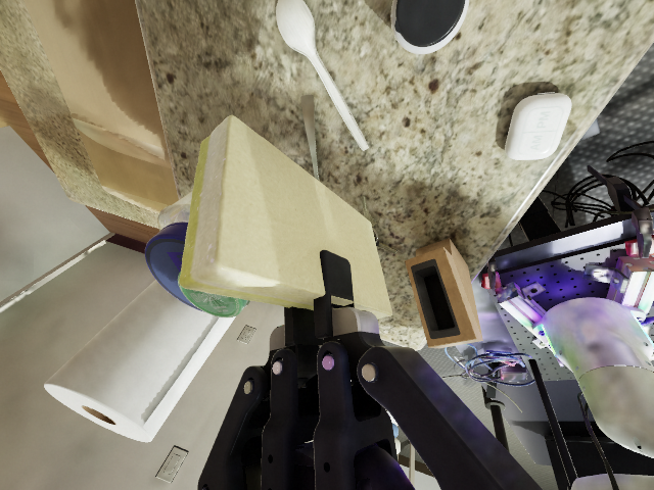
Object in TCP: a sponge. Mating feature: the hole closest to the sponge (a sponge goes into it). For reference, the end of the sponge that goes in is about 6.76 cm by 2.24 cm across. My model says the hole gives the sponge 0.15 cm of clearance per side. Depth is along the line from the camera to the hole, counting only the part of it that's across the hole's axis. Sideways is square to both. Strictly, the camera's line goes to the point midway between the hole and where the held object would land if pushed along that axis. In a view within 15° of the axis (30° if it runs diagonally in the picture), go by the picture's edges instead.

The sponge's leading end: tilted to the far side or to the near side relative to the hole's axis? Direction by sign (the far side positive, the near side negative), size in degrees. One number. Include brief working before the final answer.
If it were straight, the sponge would be seen about 32° from end-on
It's seen about 33° from end-on
Its rear end leans 33 - 32 = 1° to the far side, so its leading end points to the near side
So: -1
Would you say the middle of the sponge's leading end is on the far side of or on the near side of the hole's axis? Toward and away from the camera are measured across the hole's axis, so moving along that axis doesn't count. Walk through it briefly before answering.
Leading end at [367, 270], hole at [433, 297]
Gap along the axis ≈ 157.3 mm
Pushed straight in, it lands at [437, 304]
Its miss has a component of 6.6 px to the near side
Scale that way ≈ 0.94 px/mm
Offset = 6.6 / 0.94 = 7.0 mm
So: Near side
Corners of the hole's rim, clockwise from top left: [413, 271], [434, 264], [455, 327], [431, 332]
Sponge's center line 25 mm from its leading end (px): [346, 259]
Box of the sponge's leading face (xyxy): [346, 222, 394, 323]
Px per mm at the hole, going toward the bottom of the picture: 0.9
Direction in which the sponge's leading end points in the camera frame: [0.60, 0.32, 0.73]
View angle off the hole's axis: 19°
